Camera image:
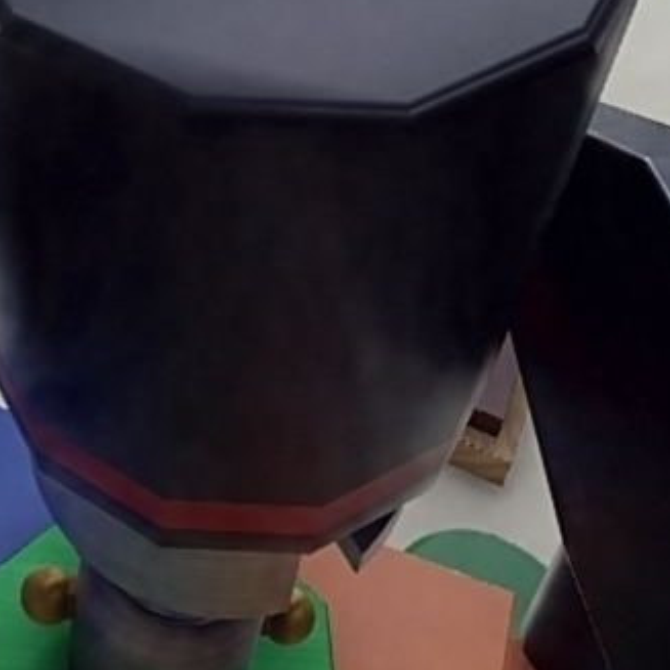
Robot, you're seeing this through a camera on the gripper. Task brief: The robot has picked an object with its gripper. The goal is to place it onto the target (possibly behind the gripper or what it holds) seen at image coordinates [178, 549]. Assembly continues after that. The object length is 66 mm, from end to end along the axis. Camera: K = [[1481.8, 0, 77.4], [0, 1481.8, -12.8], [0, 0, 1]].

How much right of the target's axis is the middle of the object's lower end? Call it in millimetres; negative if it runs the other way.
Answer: 1.0
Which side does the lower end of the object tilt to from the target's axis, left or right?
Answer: right
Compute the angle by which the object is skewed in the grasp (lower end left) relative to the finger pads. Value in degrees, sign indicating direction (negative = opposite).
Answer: 0
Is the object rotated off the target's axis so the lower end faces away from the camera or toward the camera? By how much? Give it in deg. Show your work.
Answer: Lower end at (219, 423)
30 mm back along its center line: (243, 208)
If it were straight, that would be at (278, 144)
The difference has a component of 62.7 px toward the camera
At about 10.8 px/mm, that's 62.7 / 10.8 = 5.8 mm
Its upper end leans asin(5.8 / 30) = 11° that way, so its lower end points away from the camera
Final answer: away, 11 deg
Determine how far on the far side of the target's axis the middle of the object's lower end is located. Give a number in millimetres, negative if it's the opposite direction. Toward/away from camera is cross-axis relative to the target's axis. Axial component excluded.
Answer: 7.4
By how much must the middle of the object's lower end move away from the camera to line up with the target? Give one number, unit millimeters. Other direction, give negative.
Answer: -7.4
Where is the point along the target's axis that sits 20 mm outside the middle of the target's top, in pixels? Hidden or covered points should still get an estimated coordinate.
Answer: (211, 387)
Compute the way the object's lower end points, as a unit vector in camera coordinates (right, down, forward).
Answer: [0.02, 0.67, 0.74]
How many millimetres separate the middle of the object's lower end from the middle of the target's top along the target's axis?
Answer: 6.6 mm
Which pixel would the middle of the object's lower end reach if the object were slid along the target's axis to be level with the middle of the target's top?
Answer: (208, 472)
